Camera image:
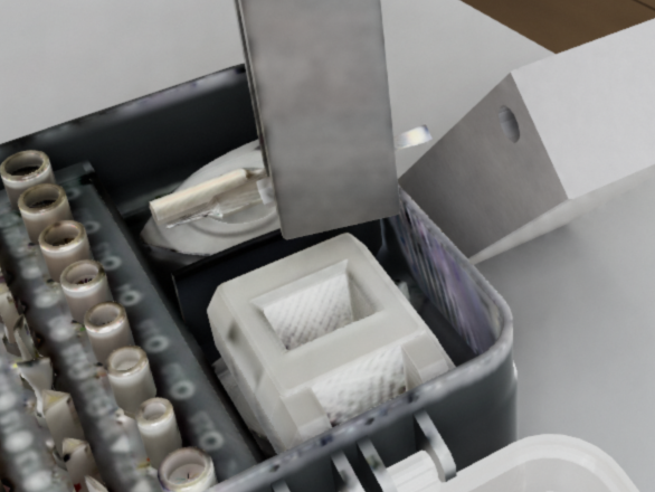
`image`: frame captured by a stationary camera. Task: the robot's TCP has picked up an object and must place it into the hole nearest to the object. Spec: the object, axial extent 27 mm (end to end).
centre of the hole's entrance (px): (509, 123)
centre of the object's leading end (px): (428, 131)
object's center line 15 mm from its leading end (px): (337, 166)
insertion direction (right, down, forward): [0.85, -0.33, 0.42]
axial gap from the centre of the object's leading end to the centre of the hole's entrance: 13 mm
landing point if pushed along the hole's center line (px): (499, 104)

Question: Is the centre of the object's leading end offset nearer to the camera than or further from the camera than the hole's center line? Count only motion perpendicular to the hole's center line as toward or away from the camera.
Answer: further

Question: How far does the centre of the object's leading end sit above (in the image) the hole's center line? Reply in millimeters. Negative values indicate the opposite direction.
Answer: 3

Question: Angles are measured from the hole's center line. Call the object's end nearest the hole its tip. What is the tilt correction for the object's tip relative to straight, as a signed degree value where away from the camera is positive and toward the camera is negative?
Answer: +18.7°

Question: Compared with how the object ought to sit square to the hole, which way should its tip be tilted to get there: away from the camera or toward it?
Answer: Away from the camera

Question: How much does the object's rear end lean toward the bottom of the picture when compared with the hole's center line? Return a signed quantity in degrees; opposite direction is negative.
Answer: 0.2
